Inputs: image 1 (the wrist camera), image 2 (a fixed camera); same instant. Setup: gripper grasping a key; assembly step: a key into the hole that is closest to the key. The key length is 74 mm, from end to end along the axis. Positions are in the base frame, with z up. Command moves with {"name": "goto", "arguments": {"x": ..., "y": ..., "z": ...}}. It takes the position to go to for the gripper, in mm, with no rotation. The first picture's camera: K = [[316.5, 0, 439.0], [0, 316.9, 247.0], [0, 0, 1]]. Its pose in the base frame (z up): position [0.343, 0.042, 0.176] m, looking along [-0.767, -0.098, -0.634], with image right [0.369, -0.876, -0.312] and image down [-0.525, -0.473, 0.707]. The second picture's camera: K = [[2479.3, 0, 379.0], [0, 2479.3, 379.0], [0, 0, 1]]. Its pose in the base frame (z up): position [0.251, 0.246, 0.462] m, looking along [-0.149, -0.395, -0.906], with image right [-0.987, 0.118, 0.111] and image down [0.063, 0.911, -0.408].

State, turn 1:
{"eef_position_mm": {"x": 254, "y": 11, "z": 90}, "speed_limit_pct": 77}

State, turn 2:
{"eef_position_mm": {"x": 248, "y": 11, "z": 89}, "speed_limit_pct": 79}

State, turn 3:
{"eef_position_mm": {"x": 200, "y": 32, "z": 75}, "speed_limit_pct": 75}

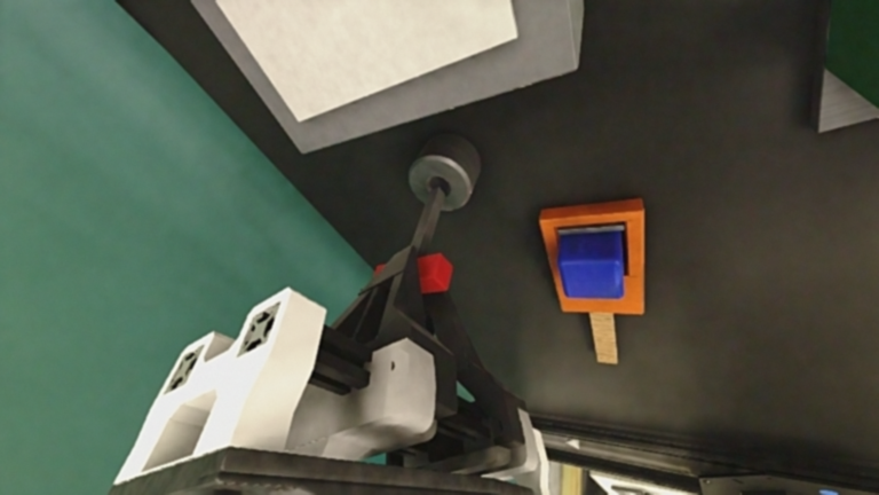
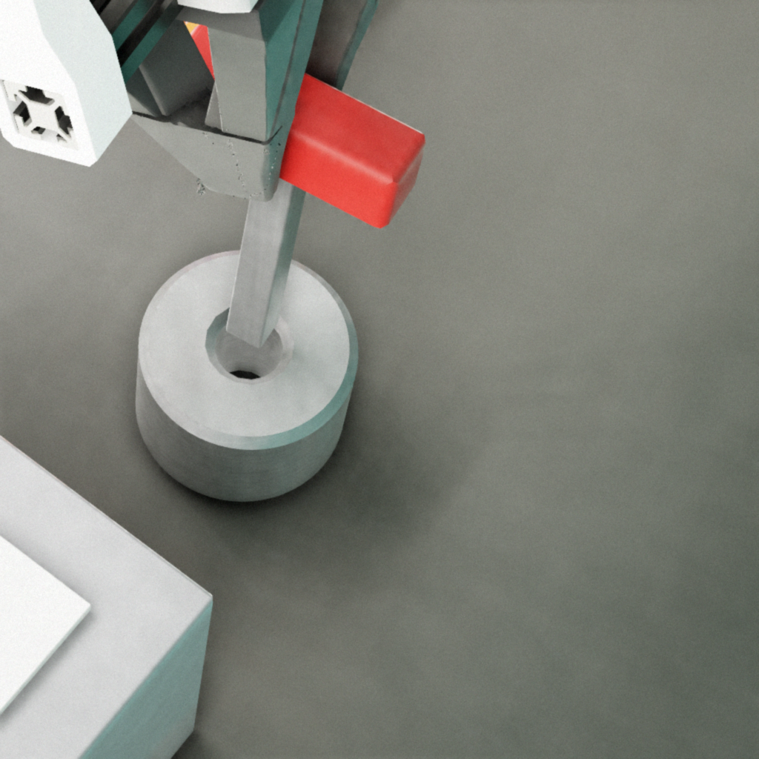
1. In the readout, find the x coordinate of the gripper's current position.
200 mm
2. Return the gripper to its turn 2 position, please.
{"name": "goto", "arguments": {"x": 248, "y": 11, "z": 89}}
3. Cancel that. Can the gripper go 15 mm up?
{"name": "goto", "arguments": {"x": 200, "y": 32, "z": 90}}
